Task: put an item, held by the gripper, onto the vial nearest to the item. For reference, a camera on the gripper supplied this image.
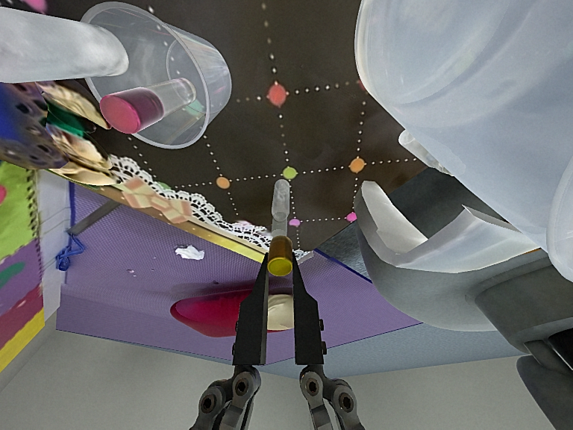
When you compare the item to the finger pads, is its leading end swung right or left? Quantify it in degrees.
0°
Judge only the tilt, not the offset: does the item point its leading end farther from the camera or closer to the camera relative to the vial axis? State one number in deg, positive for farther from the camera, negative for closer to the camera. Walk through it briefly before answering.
Leading end at (281, 244)
20 mm back along its center line: (280, 263)
If it were straight, that would be at (280, 267)
The difference has a component of 3.5 px closer to the camera
At about 0.87 px/mm, that's 3.5 / 0.87 = 4.0 mm
Its tail end leans asin(4.0 / 20) = 12° that way, so its leading end points farther from the camera
Answer: 12
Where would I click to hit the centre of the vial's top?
(278, 234)
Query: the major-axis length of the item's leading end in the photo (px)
22
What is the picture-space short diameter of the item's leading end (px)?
18
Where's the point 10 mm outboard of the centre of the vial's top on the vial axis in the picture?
(278, 244)
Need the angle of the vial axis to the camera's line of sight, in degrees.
47
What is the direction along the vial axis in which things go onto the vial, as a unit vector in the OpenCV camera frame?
[0.01, -0.65, 0.76]
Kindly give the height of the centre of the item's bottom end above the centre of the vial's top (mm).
10.3
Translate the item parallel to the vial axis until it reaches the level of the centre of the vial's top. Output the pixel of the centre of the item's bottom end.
(281, 234)
